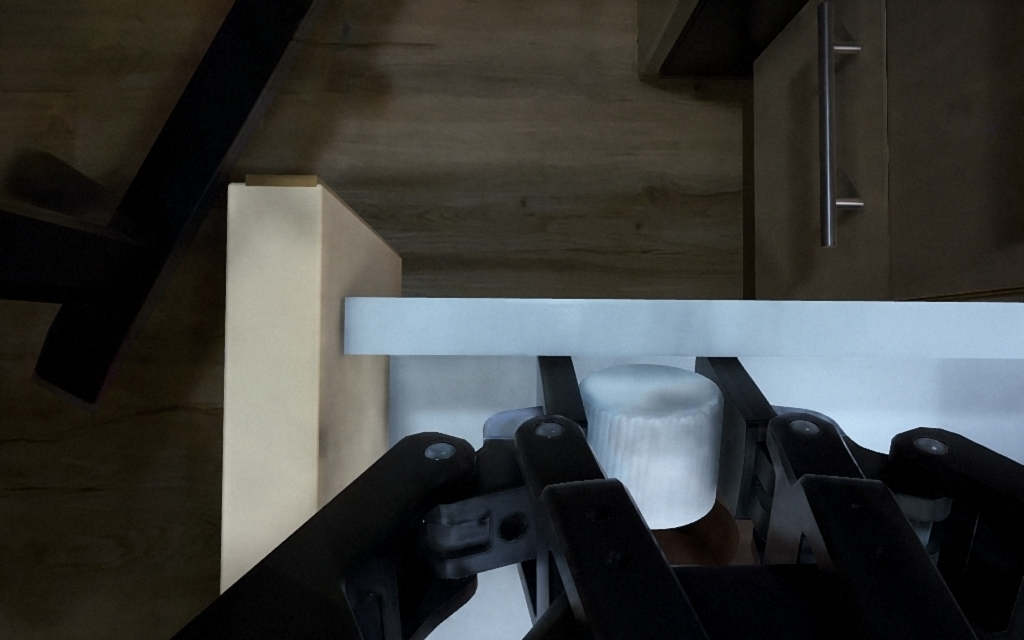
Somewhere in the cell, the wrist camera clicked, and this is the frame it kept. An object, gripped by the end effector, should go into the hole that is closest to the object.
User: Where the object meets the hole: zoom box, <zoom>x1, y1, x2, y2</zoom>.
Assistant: <zoom>450, 240, 850, 640</zoom>
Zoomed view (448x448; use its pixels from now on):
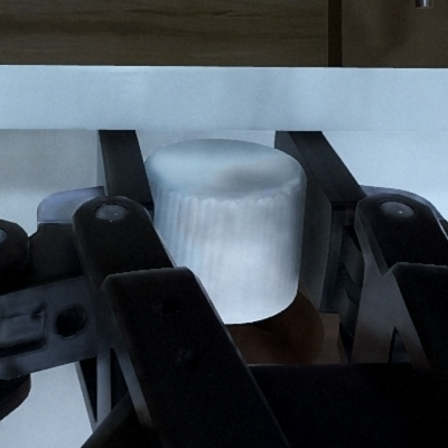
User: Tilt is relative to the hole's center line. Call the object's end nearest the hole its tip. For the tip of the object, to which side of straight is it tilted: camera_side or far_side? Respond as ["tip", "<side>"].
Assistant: ["tip", "camera_side"]
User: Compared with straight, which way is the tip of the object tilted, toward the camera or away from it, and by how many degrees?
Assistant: Toward the camera, 8.3°
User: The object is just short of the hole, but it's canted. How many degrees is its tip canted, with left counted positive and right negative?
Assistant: -3.2°
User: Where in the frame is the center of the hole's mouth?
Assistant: (239, 318)
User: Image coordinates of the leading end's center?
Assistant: (214, 279)
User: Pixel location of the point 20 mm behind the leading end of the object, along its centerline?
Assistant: (218, 181)
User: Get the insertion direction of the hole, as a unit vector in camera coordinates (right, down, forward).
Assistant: [-0.01, 0.91, 0.41]
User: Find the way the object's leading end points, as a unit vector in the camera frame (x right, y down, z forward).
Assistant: [0.01, 0.96, 0.27]
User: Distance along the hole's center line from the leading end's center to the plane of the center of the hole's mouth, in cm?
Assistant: 0.84 cm
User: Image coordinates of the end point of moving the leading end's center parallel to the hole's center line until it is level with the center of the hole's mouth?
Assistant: (210, 315)
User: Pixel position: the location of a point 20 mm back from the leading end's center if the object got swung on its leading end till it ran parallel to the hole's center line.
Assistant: (223, 189)
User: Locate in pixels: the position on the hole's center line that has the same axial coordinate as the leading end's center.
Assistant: (244, 282)
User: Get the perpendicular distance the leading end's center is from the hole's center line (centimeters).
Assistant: 0.56 cm
